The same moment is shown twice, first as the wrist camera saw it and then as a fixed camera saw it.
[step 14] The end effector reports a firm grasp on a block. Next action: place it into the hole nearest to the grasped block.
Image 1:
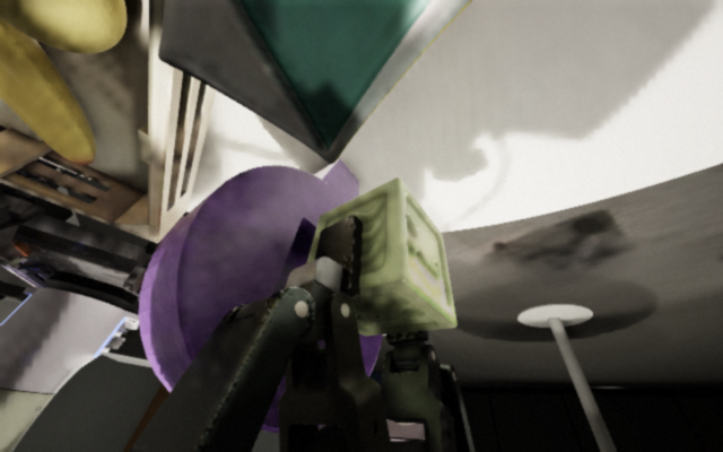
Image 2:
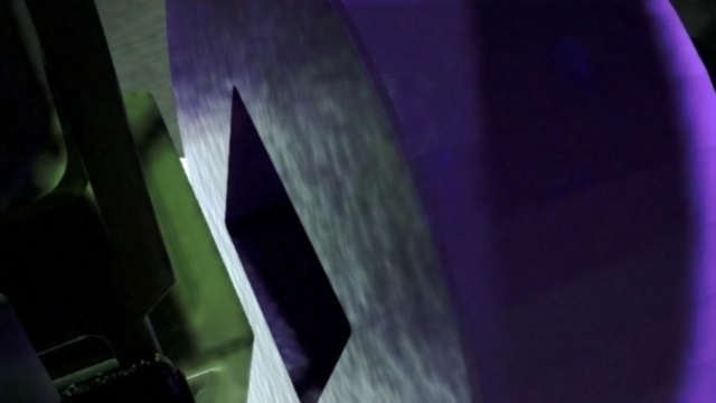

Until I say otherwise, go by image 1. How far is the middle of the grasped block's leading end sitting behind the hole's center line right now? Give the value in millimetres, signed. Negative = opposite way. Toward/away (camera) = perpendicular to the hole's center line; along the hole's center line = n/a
-0.1

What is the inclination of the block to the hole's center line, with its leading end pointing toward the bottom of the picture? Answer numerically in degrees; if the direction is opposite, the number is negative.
0.7

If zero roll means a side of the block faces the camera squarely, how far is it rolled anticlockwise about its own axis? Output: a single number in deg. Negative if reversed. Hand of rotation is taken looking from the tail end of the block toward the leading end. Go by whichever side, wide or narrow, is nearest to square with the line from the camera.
-35.2

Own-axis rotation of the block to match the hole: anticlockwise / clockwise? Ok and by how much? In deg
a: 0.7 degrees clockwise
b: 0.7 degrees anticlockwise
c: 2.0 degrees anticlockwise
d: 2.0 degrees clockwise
d

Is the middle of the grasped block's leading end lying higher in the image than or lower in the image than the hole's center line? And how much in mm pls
Lower, 3.2 mm

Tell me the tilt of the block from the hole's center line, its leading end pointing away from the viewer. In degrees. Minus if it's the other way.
-0.3
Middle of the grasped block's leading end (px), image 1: (341, 275)
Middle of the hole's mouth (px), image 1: (322, 274)
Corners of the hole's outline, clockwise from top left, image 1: (303, 216), (355, 259), (342, 335), (269, 300)
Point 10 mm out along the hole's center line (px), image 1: (334, 271)
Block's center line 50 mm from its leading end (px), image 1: (420, 252)
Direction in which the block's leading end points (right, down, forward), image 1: [-0.80, 0.32, 0.51]
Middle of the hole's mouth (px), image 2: (273, 264)
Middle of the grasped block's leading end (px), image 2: (202, 273)
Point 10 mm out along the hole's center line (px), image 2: (227, 279)
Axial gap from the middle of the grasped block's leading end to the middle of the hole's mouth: 14.7 mm
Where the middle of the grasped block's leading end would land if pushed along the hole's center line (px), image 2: (271, 251)
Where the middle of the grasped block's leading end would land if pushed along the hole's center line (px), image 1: (323, 279)
